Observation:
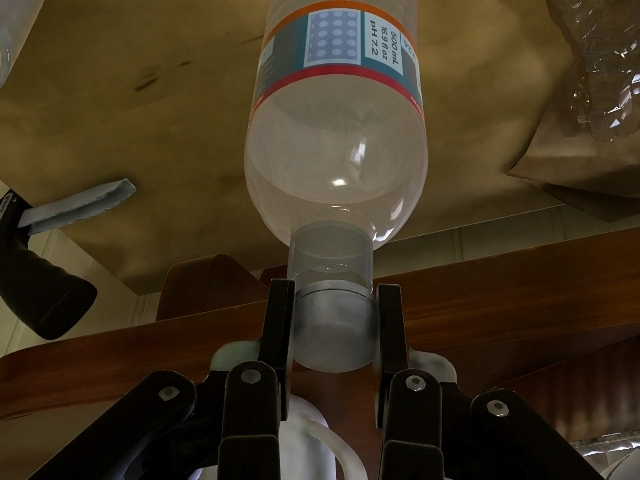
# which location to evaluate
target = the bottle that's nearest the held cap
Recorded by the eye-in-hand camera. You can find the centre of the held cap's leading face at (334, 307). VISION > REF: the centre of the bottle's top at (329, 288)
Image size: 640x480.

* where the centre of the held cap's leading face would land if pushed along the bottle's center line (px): (334, 293)
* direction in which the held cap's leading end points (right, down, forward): [0.03, -0.73, 0.69]
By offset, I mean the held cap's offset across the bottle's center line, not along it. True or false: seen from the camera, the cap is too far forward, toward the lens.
False
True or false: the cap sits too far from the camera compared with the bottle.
True
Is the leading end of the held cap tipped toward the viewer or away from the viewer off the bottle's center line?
away
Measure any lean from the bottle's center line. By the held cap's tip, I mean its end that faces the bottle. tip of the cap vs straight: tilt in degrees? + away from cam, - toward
+6°
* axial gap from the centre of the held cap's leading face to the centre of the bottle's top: 4.7 mm
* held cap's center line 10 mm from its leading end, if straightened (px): (332, 336)
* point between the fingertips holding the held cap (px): (334, 305)
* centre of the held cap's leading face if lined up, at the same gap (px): (328, 302)
